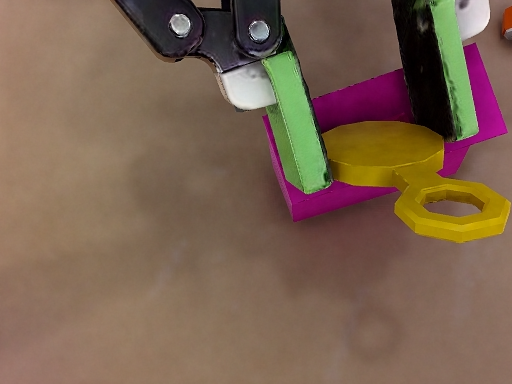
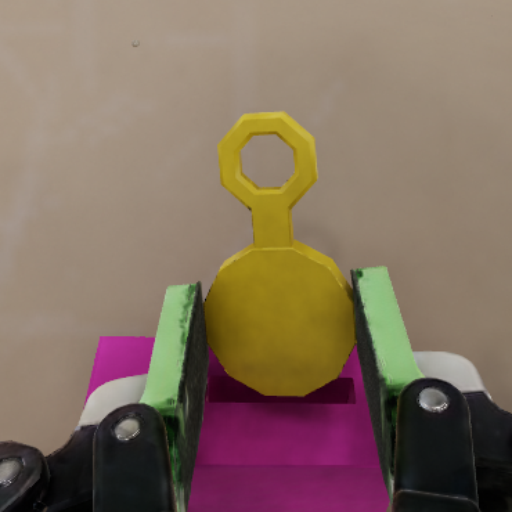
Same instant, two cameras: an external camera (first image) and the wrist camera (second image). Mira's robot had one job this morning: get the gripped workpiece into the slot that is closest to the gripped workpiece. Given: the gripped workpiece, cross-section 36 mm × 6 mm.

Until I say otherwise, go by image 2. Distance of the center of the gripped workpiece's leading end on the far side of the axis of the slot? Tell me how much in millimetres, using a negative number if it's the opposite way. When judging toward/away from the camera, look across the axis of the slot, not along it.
-2.1

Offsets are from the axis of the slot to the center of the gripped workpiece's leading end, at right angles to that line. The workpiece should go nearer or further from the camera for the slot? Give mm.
Further, 2.1 mm.

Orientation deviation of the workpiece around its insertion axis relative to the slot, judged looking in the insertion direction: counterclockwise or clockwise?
clockwise

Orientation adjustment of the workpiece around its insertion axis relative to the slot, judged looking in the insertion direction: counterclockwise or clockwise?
counterclockwise

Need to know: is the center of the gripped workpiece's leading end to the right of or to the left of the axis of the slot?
Right

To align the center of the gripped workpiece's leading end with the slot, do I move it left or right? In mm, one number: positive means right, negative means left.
-1.1

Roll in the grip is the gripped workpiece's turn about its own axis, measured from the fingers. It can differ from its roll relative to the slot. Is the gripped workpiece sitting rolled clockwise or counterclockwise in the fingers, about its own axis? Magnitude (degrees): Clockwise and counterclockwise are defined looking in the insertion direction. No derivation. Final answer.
10.3 deg clockwise

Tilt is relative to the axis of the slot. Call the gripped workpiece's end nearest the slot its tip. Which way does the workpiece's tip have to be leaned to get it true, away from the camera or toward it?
Away

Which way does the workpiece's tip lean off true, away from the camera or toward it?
Toward

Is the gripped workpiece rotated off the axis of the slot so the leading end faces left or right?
Right
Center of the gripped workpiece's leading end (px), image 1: (353, 131)
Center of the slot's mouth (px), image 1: (356, 139)
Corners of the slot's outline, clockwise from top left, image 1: (300, 147), (405, 111), (412, 130), (306, 166)
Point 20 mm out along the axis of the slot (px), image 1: (365, 130)
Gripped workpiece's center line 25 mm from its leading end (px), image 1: (388, 159)
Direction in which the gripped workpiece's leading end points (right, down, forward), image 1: [-0.23, -0.41, 0.88]
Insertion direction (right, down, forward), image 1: [0.06, 0.03, 1.00]
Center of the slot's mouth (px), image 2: (281, 389)
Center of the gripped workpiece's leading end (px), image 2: (286, 389)
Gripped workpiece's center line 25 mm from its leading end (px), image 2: (277, 289)
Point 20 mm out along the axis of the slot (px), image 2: (288, 342)
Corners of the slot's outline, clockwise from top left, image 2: (208, 375), (353, 377), (356, 403), (206, 402)
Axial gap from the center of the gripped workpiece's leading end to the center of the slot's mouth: 4.1 mm
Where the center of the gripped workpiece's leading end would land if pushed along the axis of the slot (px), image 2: (284, 398)
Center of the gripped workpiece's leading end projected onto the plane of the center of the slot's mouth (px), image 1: (351, 133)

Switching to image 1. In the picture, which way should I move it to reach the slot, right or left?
right

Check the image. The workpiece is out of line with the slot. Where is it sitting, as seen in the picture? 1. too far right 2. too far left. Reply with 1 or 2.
2
